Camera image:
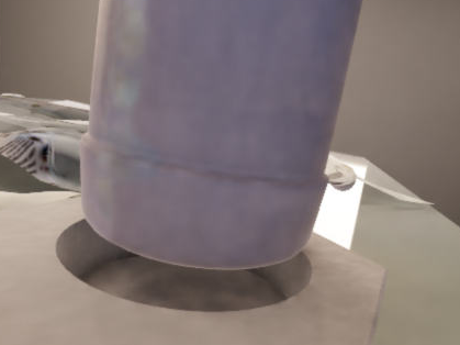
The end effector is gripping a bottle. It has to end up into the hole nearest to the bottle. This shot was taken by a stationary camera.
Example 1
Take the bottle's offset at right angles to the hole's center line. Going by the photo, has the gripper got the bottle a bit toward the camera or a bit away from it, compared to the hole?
A bit away from the camera, 9 mm.
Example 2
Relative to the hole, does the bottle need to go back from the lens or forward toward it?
Forward toward the lens, 9 mm.
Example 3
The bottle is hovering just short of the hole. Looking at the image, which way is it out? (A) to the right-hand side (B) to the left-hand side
A
